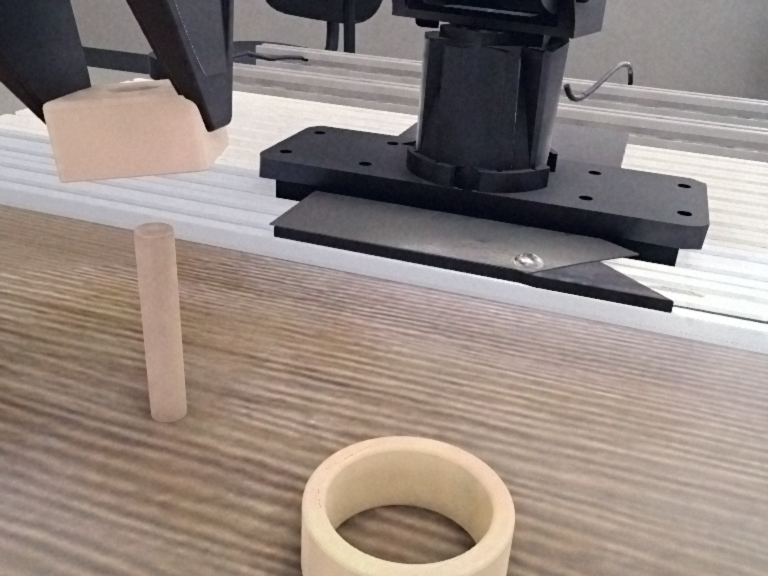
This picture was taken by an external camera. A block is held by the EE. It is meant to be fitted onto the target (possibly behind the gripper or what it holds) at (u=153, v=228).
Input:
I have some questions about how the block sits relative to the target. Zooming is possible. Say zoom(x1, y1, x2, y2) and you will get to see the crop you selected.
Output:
zoom(30, 80, 250, 300)
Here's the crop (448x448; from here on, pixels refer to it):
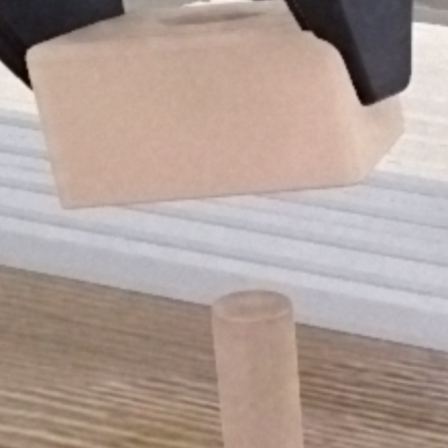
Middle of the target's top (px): x=252, y=302
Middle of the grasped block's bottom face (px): x=246, y=167
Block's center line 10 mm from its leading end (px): x=228, y=72
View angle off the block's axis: 79 degrees
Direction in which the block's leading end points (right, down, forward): [0.08, 0.93, 0.37]
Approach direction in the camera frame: [-0.05, 0.90, 0.44]
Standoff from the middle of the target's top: 14.7 mm
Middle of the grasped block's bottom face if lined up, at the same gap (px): x=241, y=172
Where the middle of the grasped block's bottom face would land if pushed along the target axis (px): x=256, y=296
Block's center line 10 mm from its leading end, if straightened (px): x=239, y=73
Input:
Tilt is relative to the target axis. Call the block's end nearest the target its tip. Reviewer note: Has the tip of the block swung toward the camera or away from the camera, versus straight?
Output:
The tip has swung 6° toward the camera.
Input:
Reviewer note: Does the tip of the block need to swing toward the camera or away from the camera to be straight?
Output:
The tip needs to swing 6° away from the camera.
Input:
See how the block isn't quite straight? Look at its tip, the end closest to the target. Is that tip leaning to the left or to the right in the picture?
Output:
Right
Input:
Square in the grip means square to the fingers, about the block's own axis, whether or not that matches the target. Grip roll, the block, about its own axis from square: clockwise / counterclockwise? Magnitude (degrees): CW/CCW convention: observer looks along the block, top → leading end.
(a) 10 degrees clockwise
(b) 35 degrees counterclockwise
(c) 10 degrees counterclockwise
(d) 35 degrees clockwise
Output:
c
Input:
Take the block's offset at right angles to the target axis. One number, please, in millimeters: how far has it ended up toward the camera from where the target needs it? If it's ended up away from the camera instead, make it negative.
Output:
-2.0 mm
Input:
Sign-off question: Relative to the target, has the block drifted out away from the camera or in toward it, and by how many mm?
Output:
Out away from the camera, 2.0 mm
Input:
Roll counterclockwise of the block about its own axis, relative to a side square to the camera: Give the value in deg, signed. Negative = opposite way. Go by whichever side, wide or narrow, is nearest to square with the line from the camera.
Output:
-17
